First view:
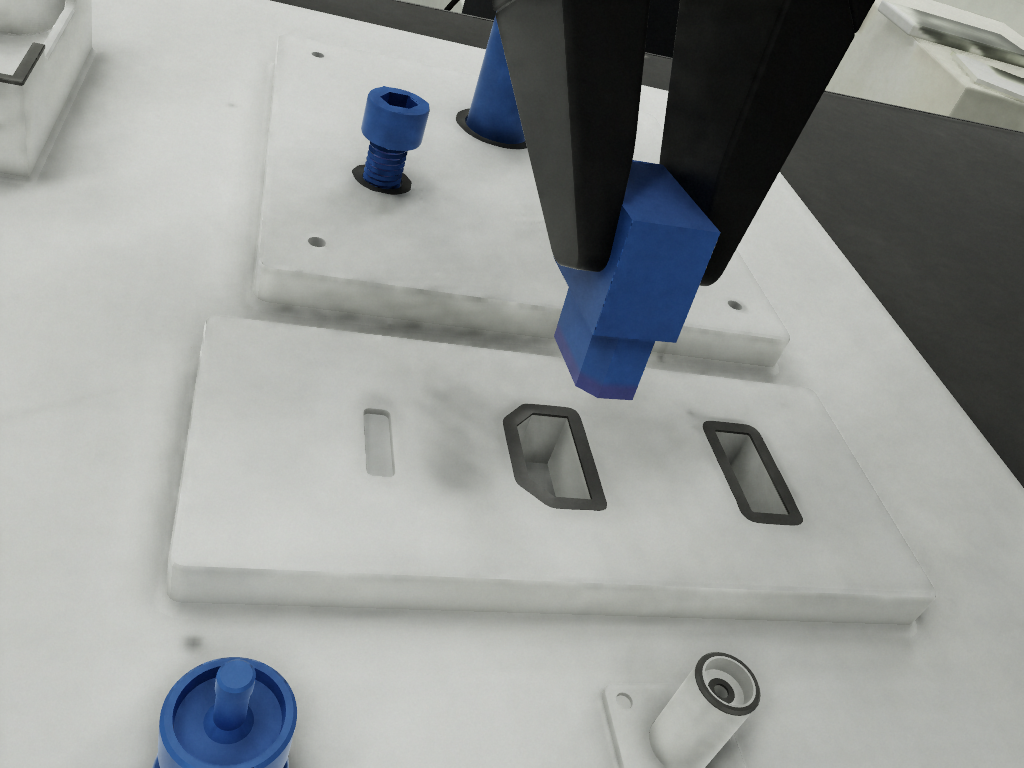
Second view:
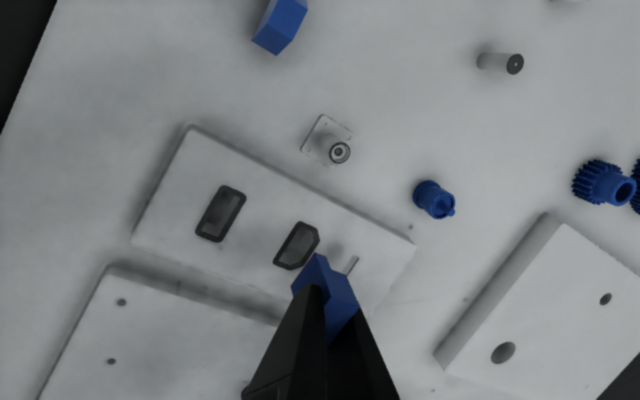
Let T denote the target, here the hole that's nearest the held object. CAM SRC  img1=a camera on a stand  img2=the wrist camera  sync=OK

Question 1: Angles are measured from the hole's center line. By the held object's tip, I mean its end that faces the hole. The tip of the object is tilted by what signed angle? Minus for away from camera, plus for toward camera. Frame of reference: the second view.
+5°

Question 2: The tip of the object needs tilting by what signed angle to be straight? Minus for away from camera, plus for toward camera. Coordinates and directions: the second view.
-5°

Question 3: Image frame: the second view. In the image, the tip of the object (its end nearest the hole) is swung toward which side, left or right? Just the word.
right

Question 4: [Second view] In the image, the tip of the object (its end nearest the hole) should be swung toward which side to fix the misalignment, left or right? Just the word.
left

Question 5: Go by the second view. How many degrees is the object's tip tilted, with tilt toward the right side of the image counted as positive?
4°
